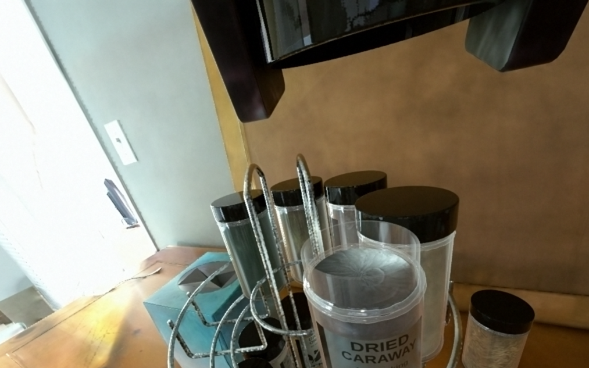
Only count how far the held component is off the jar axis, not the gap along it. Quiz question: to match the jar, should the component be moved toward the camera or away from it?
Away from it

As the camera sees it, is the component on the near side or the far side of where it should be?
the near side

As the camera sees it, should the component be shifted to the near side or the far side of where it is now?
the far side

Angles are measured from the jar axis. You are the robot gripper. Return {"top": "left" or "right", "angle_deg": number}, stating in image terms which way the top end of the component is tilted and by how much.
{"top": "right", "angle_deg": 2}

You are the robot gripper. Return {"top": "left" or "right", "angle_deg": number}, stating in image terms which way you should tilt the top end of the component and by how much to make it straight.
{"top": "left", "angle_deg": 2}

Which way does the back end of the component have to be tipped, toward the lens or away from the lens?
Away from the lens

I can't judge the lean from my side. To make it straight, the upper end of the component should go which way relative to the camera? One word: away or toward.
away

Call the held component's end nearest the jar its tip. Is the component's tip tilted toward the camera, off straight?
No.

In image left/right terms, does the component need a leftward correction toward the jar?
Yes

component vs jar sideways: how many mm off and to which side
6.8 mm, right
